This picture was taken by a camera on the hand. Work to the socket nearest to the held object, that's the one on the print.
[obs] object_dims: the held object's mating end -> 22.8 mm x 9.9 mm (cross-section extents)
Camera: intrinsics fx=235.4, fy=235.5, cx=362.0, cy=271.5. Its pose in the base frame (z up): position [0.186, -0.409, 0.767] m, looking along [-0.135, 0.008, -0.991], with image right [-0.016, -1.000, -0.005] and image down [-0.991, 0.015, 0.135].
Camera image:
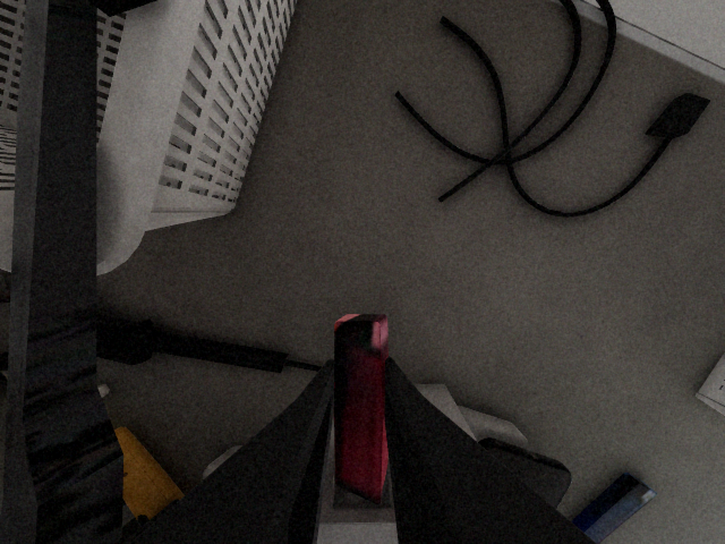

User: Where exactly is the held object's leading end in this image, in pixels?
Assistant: (361, 486)

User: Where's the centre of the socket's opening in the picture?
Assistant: (361, 490)

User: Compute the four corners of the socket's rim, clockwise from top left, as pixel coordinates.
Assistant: (333, 474), (389, 473), (393, 508), (329, 509)

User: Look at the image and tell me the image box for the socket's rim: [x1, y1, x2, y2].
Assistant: [329, 473, 393, 509]

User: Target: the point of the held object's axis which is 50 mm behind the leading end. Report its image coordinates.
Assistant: (360, 386)

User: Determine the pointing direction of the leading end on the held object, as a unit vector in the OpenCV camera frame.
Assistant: [0.01, 0.99, 0.14]

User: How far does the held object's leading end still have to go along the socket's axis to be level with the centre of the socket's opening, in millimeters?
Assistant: 4.6 mm

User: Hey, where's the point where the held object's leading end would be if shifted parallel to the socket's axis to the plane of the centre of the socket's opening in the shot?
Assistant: (361, 494)

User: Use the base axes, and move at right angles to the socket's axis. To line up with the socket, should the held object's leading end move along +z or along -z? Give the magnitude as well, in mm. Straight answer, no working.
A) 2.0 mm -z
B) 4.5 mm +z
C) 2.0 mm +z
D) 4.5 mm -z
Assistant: A

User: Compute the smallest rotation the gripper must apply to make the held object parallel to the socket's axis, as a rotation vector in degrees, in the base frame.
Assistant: [0, 0, 0]

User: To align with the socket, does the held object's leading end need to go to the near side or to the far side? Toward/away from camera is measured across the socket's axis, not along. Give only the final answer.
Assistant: Far side

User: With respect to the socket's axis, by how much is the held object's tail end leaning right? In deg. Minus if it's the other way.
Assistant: 0

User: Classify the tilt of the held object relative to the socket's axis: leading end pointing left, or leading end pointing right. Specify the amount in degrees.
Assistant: 0°

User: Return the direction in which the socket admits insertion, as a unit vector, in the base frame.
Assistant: [-1.00, 0.00, 0.00]

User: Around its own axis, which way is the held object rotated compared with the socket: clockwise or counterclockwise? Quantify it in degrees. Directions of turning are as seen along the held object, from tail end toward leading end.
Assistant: Clockwise, 24°

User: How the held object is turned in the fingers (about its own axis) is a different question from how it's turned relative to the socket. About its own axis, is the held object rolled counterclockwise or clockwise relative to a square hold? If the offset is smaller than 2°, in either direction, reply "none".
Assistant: Clockwise
